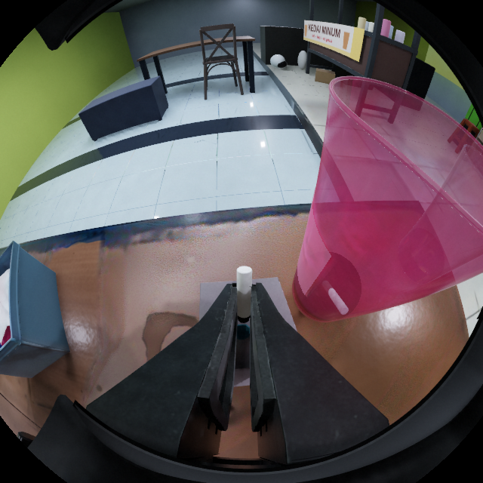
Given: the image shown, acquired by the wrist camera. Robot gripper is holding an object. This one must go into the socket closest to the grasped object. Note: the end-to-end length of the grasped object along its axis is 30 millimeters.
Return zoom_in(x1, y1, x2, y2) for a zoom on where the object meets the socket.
zoom_in(170, 250, 270, 350)
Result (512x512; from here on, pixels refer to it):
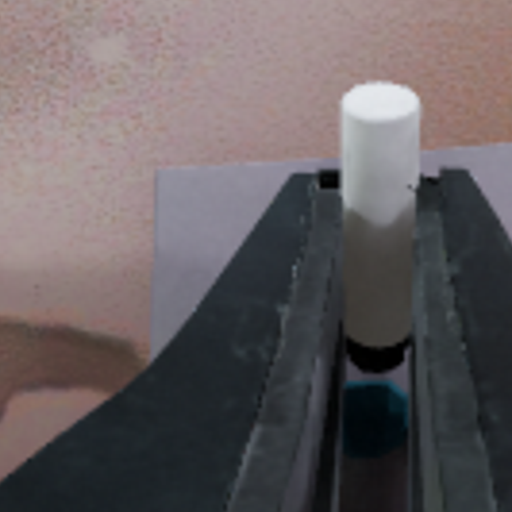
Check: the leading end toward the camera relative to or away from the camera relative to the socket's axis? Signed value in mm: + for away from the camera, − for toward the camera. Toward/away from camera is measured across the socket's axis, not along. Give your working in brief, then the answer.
Leading end at [375, 366], socket at [369, 418]
Gap along the axis ≈ 7.0 mm
Pushed straight in, it lands at [374, 403]
Its miss has a component of 14.6 px away from the camera
Scale that way ≈ 8.05 px/mm
Offset = 14.6 / 8.05 = 1.8 mm
Answer: 1.8
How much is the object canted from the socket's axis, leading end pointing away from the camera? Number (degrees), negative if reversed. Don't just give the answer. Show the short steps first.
Leading end at [375, 366]
30 mm back along its center line: [378, 100]
If it were straight, that would be at [381, 149]
The difference has a component of 55.7 px away from the camera
At about 8.34 px/mm, that's 55.7 / 8.34 = 6.7 mm
Its tail end leans asin(6.7 / 30) = 13° that way, so its leading end points toward the camera
Answer: -13
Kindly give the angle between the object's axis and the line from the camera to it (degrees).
47°
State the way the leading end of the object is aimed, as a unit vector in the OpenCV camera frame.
[0.00, 0.94, 0.35]
